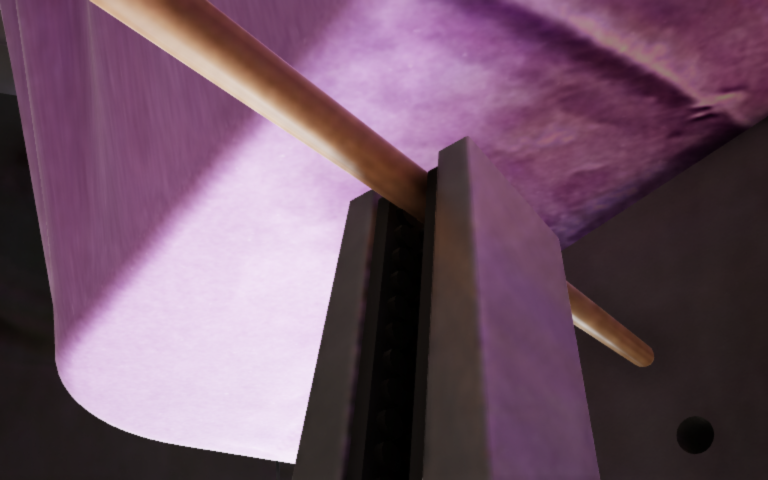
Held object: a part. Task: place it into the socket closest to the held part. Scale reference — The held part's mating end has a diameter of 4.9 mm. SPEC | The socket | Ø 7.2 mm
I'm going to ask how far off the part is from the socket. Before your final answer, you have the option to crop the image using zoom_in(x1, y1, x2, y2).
zoom_in(548, 260, 768, 480)
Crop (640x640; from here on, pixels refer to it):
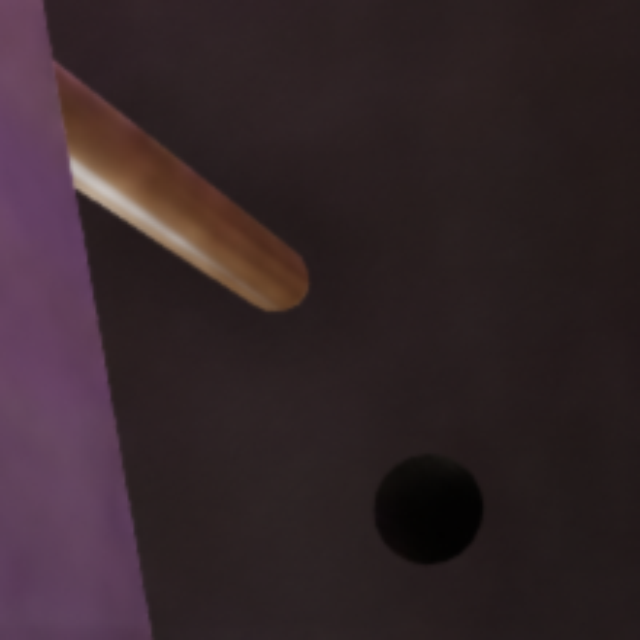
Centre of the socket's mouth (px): (427, 509)
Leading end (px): (286, 287)
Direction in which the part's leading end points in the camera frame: [0.61, 0.39, 0.69]
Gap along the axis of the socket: 21.2 mm
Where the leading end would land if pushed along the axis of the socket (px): (420, 382)
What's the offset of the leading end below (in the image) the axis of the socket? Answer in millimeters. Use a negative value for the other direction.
-8.5
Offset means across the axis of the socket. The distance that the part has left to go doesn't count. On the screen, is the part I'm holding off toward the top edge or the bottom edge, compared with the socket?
top
